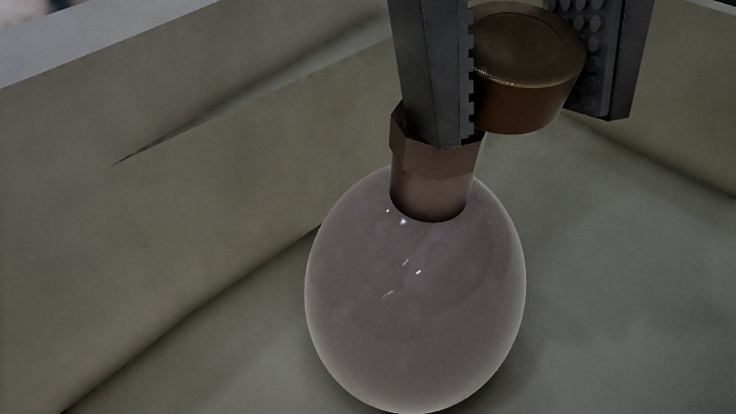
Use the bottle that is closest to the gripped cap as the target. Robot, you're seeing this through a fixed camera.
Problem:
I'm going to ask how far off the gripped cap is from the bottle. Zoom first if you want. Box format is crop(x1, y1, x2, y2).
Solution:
crop(370, 0, 670, 300)
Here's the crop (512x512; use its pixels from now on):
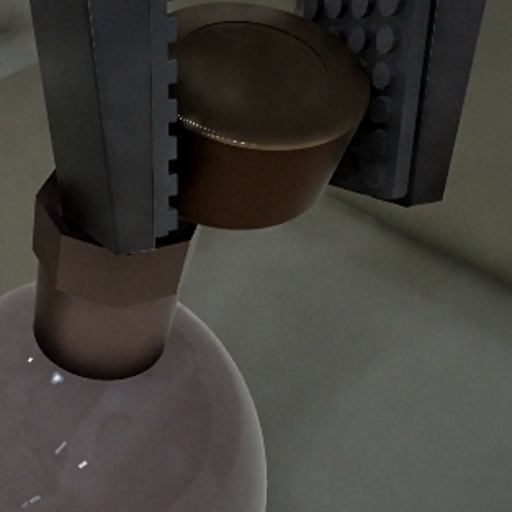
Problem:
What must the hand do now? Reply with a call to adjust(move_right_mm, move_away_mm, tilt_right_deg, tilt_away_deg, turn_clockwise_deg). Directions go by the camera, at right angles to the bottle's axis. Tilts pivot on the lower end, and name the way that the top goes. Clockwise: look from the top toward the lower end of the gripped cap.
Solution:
adjust(-11.8, -8.1, -3, 8, 0)
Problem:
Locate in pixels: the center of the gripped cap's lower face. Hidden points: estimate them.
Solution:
x=219, y=156
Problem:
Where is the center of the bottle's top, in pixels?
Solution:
x=122, y=198
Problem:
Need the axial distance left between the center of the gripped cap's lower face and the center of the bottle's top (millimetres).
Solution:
4.1 mm
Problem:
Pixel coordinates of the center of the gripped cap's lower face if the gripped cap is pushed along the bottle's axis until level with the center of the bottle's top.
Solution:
x=212, y=180
